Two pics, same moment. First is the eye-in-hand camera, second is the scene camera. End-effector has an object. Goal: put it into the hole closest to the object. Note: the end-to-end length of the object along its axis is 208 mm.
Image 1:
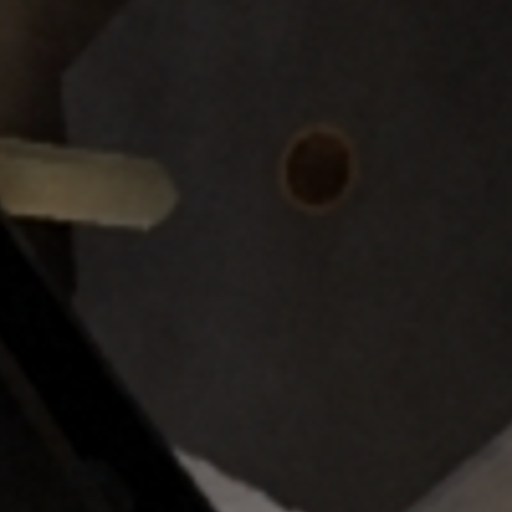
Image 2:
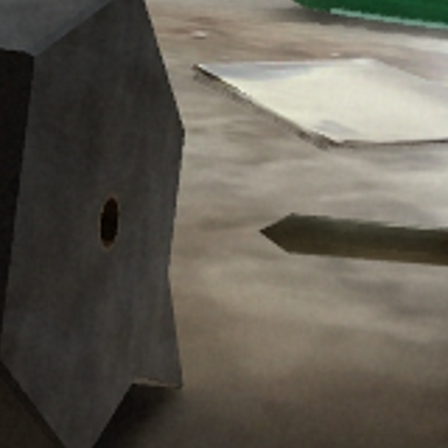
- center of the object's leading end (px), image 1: (178, 197)
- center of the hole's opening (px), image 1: (317, 168)
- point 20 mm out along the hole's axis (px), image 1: (105, 106)
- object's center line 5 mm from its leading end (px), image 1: (121, 190)
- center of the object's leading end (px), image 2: (258, 231)
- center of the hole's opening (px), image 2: (109, 222)
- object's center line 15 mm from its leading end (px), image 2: (413, 244)
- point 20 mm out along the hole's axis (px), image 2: (328, 246)
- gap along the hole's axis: 12.6 mm
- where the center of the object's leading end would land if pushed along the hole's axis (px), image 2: (124, 216)
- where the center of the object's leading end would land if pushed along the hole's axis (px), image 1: (308, 231)

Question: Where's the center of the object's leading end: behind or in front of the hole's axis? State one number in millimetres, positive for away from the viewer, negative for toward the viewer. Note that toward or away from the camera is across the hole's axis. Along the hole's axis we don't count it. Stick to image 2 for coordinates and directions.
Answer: +3.9

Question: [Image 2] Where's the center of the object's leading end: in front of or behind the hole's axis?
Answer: behind

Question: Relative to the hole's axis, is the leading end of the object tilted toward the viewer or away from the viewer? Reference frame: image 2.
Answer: toward

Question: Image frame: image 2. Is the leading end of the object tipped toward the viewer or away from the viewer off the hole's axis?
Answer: toward

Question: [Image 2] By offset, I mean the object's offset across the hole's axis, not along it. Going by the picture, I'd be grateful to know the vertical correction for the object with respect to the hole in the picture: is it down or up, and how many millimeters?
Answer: Down, 0.8 mm

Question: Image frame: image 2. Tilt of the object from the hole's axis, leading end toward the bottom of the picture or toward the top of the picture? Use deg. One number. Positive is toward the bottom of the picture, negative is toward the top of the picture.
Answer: +2

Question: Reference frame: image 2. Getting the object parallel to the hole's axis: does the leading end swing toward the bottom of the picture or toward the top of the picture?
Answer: up

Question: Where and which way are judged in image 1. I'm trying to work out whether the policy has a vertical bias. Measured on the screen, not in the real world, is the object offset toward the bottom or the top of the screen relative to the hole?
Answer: Bottom

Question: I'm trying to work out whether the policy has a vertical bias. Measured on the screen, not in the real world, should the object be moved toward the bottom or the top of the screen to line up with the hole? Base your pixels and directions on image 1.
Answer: Top
